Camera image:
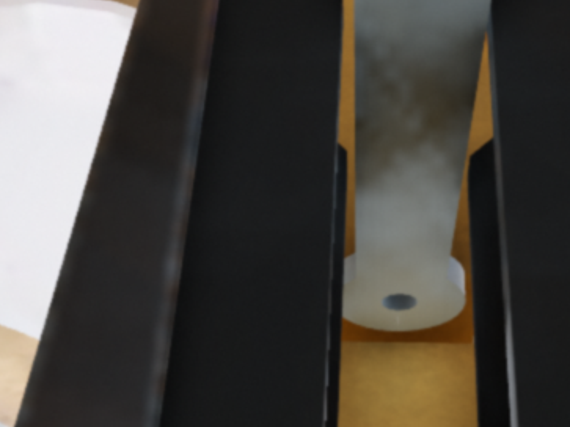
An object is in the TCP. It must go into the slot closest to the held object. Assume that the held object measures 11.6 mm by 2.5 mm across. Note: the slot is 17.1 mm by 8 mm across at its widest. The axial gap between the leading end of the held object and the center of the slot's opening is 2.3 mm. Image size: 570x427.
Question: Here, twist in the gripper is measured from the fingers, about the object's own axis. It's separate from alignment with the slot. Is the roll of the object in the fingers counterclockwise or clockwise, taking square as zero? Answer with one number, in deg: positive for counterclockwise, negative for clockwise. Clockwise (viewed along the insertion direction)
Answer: +0.5
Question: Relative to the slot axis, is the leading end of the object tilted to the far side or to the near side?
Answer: Far side
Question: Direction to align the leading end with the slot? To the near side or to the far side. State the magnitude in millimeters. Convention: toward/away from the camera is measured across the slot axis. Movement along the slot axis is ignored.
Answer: Far side, 2.9 mm
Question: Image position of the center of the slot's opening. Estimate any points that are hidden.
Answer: (396, 306)
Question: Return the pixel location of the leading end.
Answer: (397, 318)
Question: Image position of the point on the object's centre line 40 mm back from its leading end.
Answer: (418, 37)
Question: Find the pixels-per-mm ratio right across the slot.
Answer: 10.5
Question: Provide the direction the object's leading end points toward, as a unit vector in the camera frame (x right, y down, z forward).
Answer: [-0.05, 0.60, 0.80]
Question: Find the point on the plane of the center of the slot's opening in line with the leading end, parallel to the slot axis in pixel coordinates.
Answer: (396, 332)
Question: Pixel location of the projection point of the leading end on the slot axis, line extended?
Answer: (397, 292)
